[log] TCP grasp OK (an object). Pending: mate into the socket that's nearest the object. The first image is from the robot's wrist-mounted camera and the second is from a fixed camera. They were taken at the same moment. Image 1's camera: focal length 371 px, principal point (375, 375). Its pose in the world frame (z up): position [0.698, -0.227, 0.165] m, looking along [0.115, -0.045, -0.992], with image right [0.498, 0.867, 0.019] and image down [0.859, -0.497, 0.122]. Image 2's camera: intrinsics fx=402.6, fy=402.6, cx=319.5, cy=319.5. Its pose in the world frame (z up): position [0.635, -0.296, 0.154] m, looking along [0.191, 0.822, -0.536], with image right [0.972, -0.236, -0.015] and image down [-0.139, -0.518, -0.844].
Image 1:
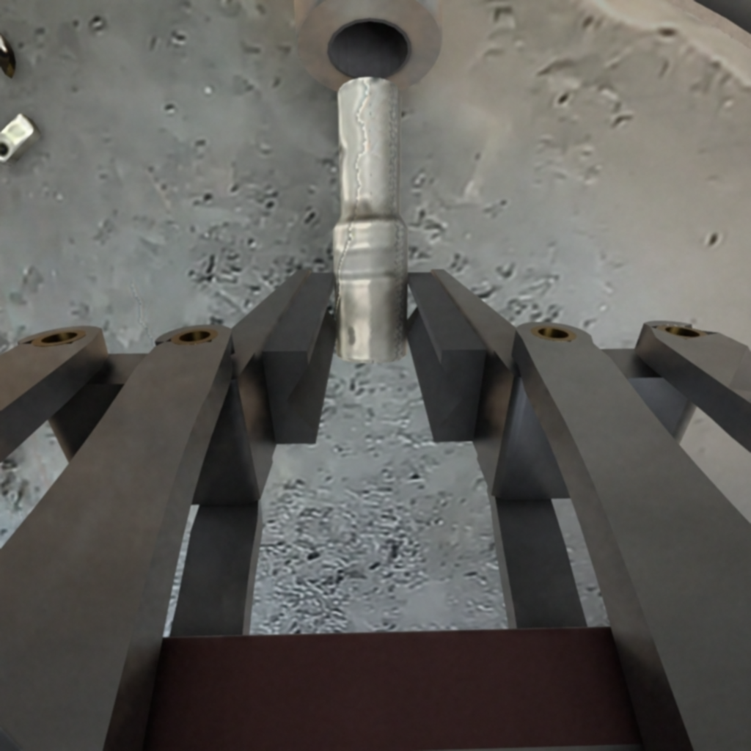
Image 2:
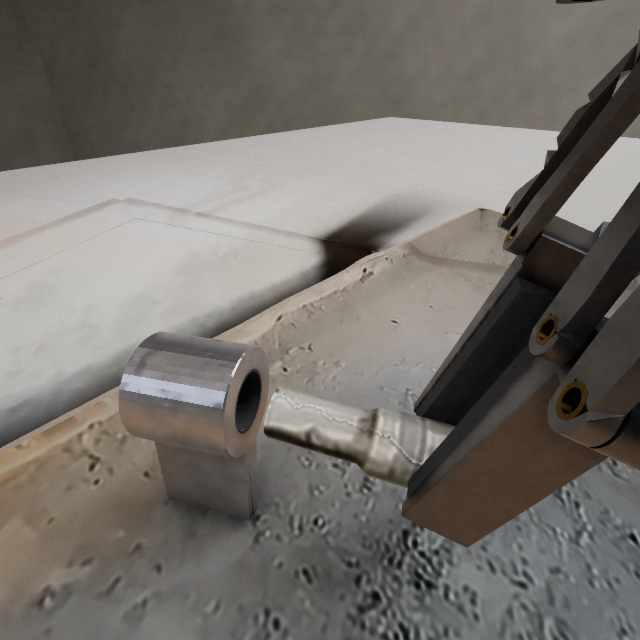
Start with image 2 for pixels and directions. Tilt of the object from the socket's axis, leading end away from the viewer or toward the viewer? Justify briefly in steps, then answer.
If it were straight, the object would be seen about 73° from end-on
It's seen about 77° from end-on
Its back end leans 77 - 73 = 4° away from the viewer, so its leading end points toward the viewer
Answer: toward
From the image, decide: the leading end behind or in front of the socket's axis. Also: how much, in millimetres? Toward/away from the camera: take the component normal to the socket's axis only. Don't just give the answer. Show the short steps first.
Image 2: leading end at (273, 410), socket at (249, 400)
Image 1: leading end at (369, 93), socket at (369, 52)
Let g be the gap along the axis, d the offset away from image 2's camera, and s the offset downward in image 2
s ≈ 1.8 mm
In image 2 it looks 8.7 mm out along the axis: 0.93 g + 0.36 d = 8.7
In image 1 it looks -0.3 mm across the axis (right is positive): 0.67 d - 0.75 s = -0.3
Solving: g = 8.7 mm, d = 1.6 mm
Answer: 1.6 mm behind
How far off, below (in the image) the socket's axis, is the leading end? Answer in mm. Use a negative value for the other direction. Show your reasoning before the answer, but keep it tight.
Leading end at (273, 410), socket at (249, 400)
Gap along the axis ≈ 8.7 mm
Pushed straight in, it lands at (249, 406)
Its miss has a component of 5.2 px toward the bottom of the picture
Scale that way ≈ 2.93 px/mm
Offset = 5.2 / 2.93 = 1.8 mm
Answer: 1.8
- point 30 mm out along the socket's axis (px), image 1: (372, 170)
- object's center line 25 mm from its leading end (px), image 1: (370, 190)
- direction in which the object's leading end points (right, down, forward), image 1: [-0.01, -0.97, -0.24]
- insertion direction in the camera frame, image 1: [-0.03, -0.99, -0.12]
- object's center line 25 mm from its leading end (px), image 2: (342, 430)
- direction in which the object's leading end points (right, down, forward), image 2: [-0.96, -0.23, 0.17]
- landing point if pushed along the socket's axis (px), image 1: (368, 59)
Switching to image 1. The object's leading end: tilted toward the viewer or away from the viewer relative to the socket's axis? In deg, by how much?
7° toward
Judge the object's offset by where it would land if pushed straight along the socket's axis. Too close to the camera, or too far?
Too far.
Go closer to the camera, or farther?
Closer.
